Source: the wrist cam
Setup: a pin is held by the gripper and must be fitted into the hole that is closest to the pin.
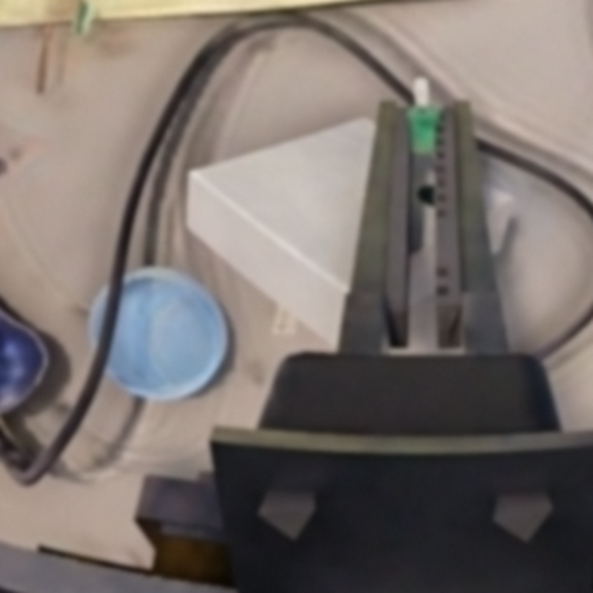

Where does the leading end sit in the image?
[426, 145]
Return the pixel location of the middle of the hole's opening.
[441, 197]
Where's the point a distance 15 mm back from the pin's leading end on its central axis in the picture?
[421, 87]
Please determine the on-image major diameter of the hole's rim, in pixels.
40 px
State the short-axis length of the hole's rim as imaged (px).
20 px
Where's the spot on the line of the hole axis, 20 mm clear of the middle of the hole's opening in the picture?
[457, 115]
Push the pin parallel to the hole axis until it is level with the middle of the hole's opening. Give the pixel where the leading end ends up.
[417, 188]
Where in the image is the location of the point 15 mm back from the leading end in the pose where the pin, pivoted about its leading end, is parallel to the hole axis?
[438, 81]
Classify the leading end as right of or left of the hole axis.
Left
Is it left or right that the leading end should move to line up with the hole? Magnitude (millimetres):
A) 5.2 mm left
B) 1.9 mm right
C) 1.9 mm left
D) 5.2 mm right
D
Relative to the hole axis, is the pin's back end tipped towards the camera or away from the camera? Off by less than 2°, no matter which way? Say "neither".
Towards
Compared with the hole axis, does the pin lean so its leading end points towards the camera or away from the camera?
Away
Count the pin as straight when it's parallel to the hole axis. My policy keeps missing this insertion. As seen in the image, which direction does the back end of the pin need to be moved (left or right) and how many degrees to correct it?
Right, 11 degrees
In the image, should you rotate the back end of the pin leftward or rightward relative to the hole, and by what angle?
Rightward, 11°
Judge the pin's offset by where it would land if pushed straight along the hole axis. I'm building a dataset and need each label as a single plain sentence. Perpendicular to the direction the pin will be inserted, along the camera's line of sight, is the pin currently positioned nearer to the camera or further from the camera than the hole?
It is positioned further from the camera.
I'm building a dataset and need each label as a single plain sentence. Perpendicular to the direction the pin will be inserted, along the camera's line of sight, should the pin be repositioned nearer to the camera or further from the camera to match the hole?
It should be repositioned nearer to the camera.
